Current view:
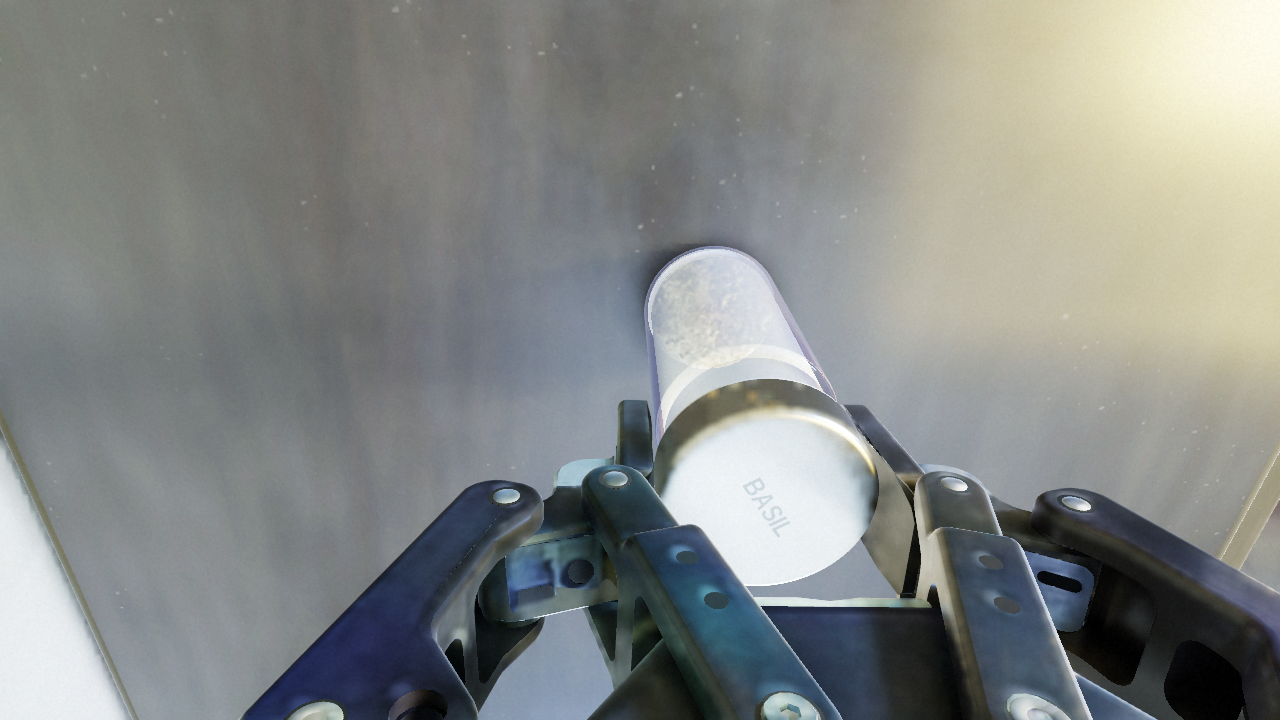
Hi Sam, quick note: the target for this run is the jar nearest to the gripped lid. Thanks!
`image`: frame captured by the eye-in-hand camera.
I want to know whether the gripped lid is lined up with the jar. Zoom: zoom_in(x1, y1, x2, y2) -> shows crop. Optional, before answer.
zoom_in(530, 230, 900, 600)
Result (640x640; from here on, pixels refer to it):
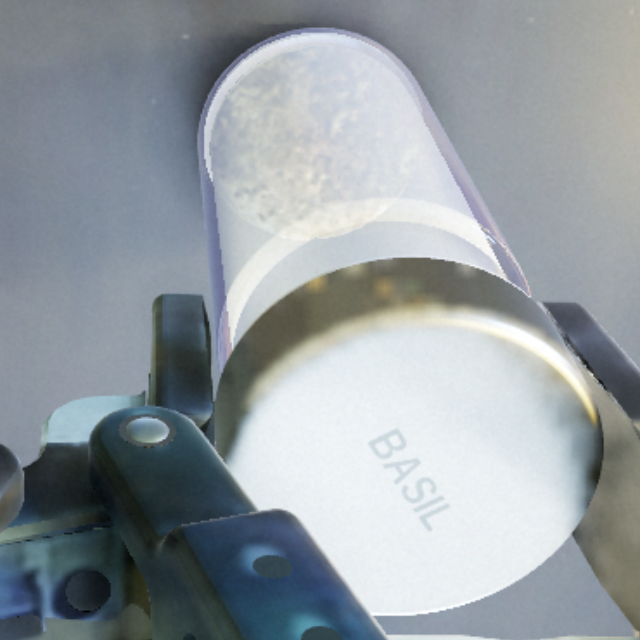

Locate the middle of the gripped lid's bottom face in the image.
(391, 407)

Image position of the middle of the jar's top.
(377, 349)

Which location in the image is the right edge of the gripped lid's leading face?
(567, 358)

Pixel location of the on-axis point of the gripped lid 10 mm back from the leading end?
(406, 459)

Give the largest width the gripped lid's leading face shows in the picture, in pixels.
360

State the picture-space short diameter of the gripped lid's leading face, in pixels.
284

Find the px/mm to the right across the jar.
7.4

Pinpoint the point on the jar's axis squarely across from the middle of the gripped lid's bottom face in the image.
(397, 413)

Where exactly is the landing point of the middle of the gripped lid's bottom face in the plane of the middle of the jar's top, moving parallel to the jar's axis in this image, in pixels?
(372, 343)

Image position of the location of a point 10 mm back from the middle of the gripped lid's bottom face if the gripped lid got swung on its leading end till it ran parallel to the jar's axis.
(406, 457)

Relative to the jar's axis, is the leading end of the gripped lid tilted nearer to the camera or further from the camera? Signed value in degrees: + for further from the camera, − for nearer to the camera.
-1

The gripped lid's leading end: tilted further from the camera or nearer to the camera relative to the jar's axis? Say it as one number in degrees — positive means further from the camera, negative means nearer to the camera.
-1

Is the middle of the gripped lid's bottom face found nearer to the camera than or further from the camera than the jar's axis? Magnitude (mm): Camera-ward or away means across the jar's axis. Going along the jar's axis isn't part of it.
1.1 mm nearer

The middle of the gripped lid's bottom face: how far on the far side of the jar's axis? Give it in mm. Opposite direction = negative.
-1.1

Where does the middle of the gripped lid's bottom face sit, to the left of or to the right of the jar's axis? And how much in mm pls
0.5 mm left

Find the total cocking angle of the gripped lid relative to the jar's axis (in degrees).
1
